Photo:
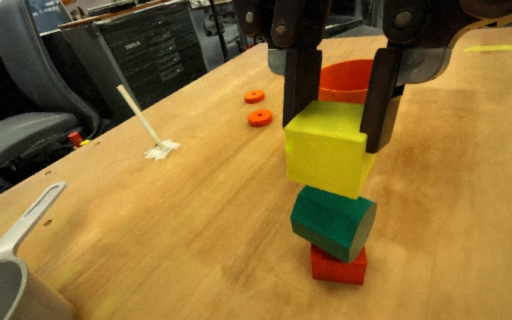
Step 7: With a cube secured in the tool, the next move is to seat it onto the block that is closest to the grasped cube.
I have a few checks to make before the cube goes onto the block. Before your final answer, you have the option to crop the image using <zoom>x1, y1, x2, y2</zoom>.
<zoom>240, 80, 420, 260</zoom>
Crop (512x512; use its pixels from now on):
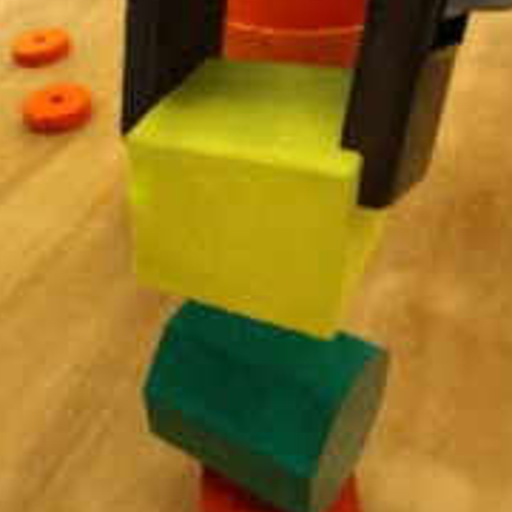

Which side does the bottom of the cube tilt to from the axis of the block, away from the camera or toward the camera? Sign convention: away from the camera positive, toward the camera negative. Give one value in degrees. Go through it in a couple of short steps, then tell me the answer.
If it were straight, the cube would be seen about 48° from end-on
It's seen about 48° from end-on
Its tail end leans 48 - 48 = 0°
Answer: 0

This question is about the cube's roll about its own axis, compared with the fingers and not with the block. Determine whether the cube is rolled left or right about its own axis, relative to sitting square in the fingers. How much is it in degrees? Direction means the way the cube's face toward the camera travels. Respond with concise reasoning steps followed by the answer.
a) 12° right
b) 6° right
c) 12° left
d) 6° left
Across its bottom, its midline runs from (172, 233) to (361, 280)
Square in the fingers, that would run from (177, 228) to (358, 287)
So it's rolled about 6° right
Answer: b

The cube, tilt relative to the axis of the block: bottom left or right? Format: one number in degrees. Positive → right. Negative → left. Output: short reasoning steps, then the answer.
Bottom at (259, 255)
20 mm back along its center line: (257, 161)
If it were straight, that would be at (258, 161)
The difference has a component of 1.0 px left
At about 6.6 px/mm, that's 1.0 / 6.6 = 0.2 mm
Its tail end leans asin(0.2 / 20) = 1° that way, so its bottom points right
Answer: 1

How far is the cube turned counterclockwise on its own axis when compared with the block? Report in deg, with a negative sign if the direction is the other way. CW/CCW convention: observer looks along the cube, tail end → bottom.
8

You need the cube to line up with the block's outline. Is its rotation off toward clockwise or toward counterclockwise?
It's off toward counterclockwise.

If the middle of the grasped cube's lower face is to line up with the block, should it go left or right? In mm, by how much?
0.6 mm right

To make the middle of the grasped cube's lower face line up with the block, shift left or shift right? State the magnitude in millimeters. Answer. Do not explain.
0.6 mm right

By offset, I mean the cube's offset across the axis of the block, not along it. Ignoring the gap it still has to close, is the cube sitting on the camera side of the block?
Yes

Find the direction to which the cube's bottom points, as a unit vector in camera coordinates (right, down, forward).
[0.21, 0.77, 0.60]

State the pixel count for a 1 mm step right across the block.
5.2

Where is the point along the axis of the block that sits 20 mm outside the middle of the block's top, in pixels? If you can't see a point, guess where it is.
(263, 259)

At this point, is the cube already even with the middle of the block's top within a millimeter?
no

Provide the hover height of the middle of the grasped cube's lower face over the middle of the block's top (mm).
25.2

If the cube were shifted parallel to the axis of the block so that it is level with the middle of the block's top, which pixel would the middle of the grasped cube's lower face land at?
(261, 350)
